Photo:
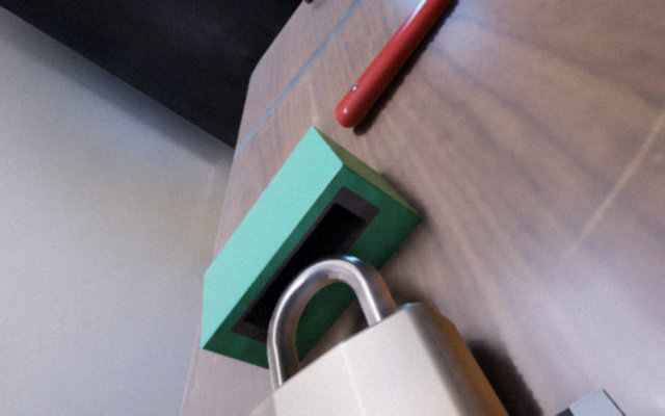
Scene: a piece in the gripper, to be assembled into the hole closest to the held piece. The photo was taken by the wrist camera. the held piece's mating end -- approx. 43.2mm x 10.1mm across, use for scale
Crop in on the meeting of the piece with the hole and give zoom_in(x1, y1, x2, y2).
zoom_in(140, 16, 540, 416)
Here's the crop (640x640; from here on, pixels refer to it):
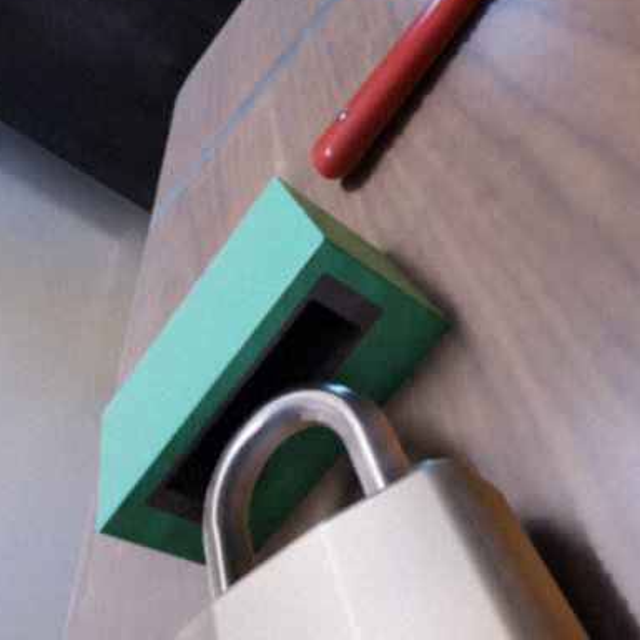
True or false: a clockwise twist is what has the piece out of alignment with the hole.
True
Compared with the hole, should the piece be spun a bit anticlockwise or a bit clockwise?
anticlockwise
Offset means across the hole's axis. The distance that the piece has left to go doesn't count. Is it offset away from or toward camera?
Toward
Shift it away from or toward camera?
Away
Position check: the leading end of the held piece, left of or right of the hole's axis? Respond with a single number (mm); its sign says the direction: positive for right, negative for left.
1.7
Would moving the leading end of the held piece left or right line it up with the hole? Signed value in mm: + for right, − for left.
-1.7
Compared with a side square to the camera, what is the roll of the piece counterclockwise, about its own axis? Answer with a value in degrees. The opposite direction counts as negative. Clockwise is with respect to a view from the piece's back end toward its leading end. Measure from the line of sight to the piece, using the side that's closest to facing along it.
30.5
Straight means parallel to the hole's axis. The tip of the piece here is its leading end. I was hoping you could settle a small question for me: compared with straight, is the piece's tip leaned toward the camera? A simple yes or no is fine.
Yes
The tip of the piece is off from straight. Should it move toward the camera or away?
away
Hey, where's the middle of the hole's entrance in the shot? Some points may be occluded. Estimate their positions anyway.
(261,409)
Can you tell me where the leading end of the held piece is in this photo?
(269,405)
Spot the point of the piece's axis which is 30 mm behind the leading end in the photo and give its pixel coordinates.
(317,564)
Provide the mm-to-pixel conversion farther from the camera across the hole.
4.5
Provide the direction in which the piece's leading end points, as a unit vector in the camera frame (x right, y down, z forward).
[-0.26, -0.61, 0.75]
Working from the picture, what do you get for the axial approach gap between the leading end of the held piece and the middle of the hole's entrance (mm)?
2.2 mm
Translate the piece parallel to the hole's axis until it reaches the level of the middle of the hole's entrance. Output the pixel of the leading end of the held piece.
(267,398)
